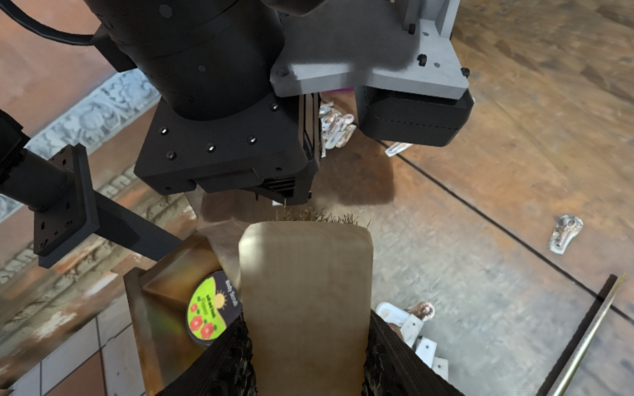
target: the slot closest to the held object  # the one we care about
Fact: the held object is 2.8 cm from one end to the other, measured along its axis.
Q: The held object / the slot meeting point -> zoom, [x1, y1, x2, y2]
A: [210, 150, 310, 250]
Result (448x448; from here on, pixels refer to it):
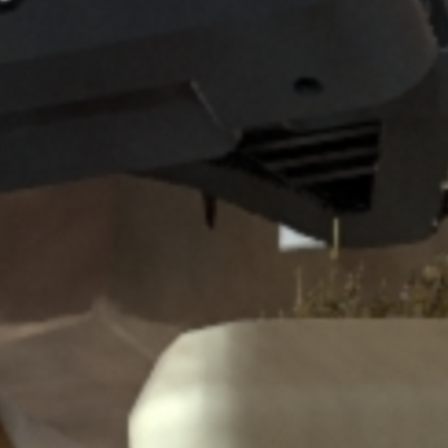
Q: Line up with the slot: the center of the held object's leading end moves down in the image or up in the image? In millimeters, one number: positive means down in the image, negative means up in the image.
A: -9.1
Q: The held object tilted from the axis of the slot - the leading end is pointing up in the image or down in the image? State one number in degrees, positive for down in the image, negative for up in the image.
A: -3
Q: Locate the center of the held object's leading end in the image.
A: [280, 226]
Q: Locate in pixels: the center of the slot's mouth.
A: [208, 185]
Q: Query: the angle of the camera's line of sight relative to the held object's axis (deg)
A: 71
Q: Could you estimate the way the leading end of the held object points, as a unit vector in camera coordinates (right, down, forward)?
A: [-0.96, 0.19, 0.20]
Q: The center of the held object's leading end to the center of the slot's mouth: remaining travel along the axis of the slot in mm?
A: 10.3 mm
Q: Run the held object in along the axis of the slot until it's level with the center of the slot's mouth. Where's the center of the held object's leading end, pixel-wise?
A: [222, 241]
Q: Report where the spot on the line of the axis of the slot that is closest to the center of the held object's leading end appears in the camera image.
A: [266, 169]
